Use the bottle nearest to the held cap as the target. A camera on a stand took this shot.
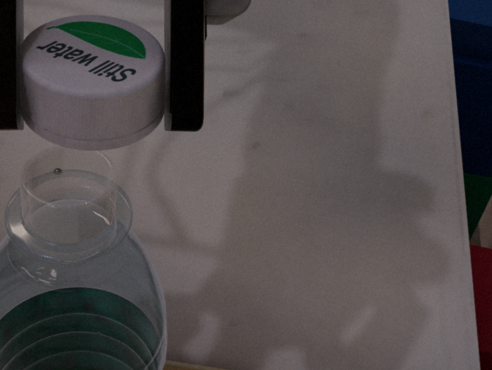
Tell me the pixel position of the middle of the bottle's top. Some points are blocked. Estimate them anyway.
(69, 174)

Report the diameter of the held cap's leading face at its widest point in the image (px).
144

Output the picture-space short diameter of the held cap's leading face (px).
87

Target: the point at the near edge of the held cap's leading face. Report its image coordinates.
(95, 151)

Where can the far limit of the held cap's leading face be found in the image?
(93, 63)

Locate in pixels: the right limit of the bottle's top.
(117, 173)

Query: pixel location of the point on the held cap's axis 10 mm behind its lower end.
(93, 70)

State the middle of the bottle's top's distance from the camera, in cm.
23.1 cm

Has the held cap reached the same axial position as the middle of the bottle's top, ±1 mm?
no

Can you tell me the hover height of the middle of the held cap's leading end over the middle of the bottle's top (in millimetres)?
34.1

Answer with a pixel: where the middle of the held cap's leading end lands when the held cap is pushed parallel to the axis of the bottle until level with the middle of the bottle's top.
(93, 203)

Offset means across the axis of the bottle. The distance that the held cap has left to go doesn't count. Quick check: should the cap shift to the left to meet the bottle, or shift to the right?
It should shift to the left.

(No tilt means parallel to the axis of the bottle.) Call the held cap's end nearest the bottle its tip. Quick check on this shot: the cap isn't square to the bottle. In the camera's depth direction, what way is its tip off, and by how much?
Toward the camera, 2°

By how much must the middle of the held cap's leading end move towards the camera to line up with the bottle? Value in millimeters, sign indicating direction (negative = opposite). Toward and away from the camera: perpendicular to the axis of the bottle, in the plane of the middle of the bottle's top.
-11.1

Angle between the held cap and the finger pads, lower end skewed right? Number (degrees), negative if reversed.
0
